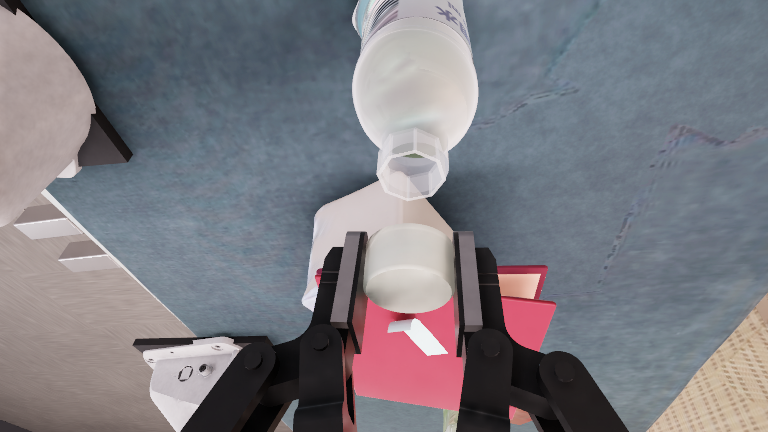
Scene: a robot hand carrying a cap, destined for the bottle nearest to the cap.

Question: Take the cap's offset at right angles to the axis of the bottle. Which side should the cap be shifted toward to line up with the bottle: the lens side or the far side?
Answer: the lens side

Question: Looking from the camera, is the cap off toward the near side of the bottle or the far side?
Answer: Far side

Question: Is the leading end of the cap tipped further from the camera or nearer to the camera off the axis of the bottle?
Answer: Nearer

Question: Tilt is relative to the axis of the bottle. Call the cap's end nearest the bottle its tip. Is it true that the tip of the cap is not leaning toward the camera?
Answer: No

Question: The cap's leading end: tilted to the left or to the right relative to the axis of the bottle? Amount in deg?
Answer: 1° right
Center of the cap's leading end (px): [409, 251]
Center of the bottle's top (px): [411, 177]
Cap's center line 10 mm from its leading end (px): [408, 274]
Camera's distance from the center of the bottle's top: 16.4 cm
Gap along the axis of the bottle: 25.8 mm
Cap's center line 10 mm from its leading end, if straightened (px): [409, 274]
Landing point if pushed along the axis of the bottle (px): [410, 199]
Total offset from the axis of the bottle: 12.3 mm
